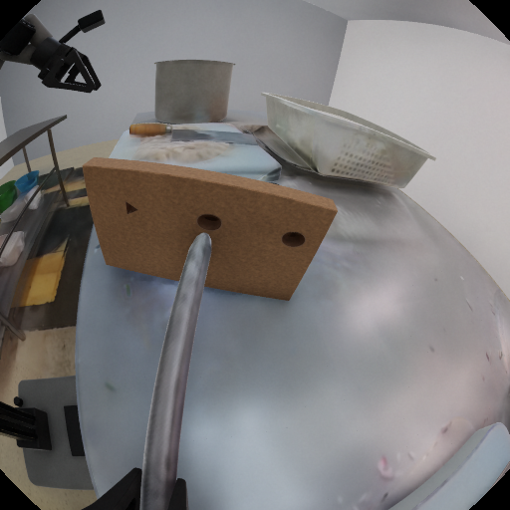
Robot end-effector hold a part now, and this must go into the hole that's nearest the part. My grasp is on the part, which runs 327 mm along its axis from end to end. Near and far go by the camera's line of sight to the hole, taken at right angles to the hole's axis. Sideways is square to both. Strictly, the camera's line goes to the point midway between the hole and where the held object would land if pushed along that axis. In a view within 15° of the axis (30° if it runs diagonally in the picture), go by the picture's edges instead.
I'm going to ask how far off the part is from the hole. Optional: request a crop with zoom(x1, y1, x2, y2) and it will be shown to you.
zoom(150, 210, 250, 310)
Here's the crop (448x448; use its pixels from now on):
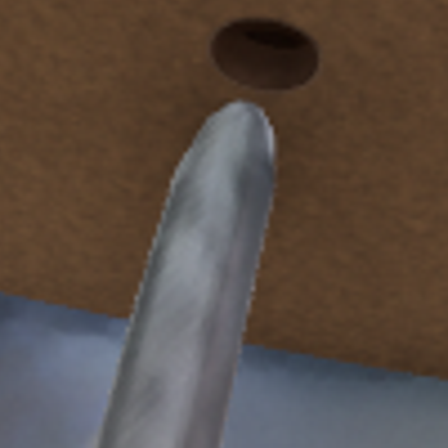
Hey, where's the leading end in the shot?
[244, 111]
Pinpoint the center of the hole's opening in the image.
[264, 56]
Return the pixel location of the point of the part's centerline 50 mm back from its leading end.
[170, 407]
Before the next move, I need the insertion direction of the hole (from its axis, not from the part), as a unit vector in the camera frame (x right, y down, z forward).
[0.04, -0.68, 0.73]
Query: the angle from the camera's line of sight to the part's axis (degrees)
48°
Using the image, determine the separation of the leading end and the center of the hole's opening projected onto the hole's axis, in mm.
13.6 mm
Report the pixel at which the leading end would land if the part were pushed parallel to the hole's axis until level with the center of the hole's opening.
[262, 58]
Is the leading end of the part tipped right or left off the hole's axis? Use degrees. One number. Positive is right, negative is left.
-2
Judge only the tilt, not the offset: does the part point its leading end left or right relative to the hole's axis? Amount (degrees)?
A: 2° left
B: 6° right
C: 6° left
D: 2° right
A
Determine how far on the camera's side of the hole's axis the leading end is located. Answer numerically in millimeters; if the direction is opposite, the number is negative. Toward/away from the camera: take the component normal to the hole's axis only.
-0.6
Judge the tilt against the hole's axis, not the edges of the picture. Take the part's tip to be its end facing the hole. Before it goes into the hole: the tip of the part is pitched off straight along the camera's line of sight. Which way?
Toward the lens
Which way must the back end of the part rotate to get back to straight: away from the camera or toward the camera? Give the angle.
Toward the camera, 8°
